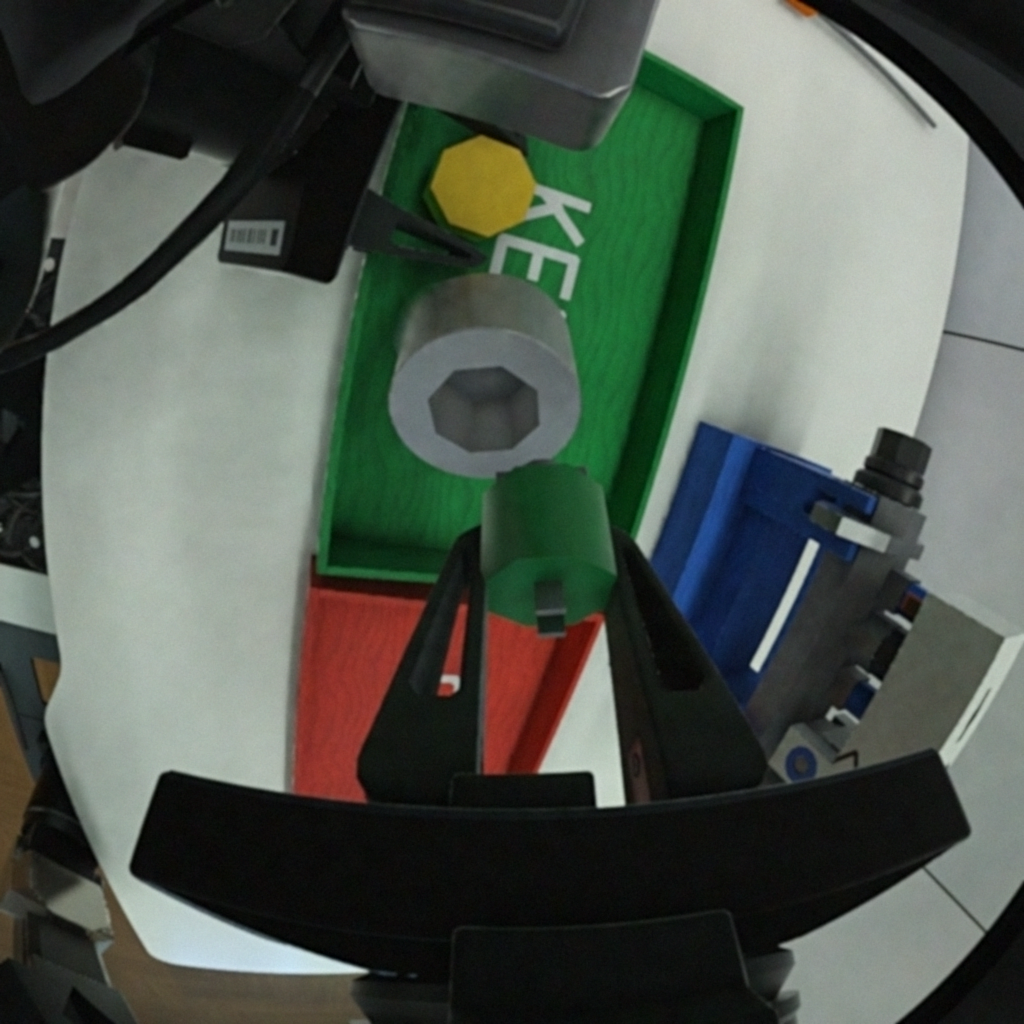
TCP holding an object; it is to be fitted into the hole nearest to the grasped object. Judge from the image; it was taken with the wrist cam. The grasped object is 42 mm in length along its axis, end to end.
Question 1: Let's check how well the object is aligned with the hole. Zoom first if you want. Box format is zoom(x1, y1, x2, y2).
zoom(330, 290, 690, 650)
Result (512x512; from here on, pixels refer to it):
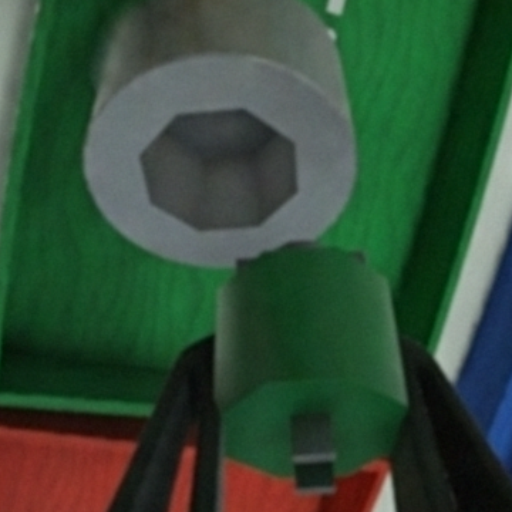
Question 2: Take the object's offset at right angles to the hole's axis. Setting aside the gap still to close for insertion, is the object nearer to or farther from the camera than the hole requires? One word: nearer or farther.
farther
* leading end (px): (300, 264)
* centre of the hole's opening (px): (219, 173)
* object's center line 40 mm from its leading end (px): (313, 461)
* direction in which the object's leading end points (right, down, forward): [-0.01, -0.76, 0.65]
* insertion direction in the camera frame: [-0.01, -0.76, 0.65]
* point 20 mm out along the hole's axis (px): (217, 244)
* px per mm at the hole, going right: 5.1
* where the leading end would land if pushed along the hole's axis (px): (295, 185)
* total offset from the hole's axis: 15.2 mm
